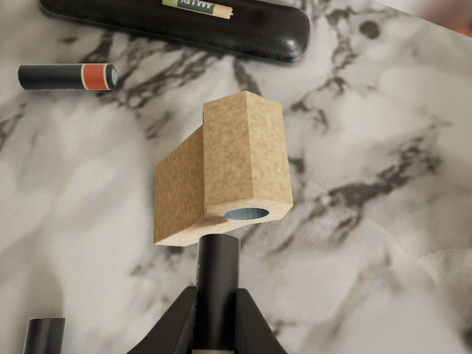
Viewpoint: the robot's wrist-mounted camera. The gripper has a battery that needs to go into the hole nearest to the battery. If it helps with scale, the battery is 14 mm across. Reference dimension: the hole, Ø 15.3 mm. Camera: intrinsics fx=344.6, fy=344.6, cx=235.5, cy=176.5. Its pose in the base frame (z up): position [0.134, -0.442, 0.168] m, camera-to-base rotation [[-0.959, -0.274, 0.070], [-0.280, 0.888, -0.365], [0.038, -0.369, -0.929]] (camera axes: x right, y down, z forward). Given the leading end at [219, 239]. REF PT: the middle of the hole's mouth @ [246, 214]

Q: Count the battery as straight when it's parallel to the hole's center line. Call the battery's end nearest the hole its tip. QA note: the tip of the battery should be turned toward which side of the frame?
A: Left

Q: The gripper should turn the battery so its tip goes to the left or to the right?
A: So the tip goes to the left.

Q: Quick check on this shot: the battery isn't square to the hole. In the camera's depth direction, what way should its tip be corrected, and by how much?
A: Toward the camera, 6°

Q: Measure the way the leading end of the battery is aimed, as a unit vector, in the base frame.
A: [0.25, -0.96, -0.10]

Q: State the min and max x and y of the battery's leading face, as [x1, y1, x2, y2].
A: [198, 232, 240, 245]

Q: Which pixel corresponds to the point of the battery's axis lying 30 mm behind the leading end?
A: [214, 337]

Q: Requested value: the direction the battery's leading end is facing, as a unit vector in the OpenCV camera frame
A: [0.03, -0.89, 0.46]

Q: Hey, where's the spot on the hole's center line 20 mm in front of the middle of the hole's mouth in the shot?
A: [250, 274]

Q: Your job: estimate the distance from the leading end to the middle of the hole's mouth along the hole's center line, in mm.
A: 8 mm

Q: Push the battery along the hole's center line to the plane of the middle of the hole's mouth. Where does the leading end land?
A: [218, 217]
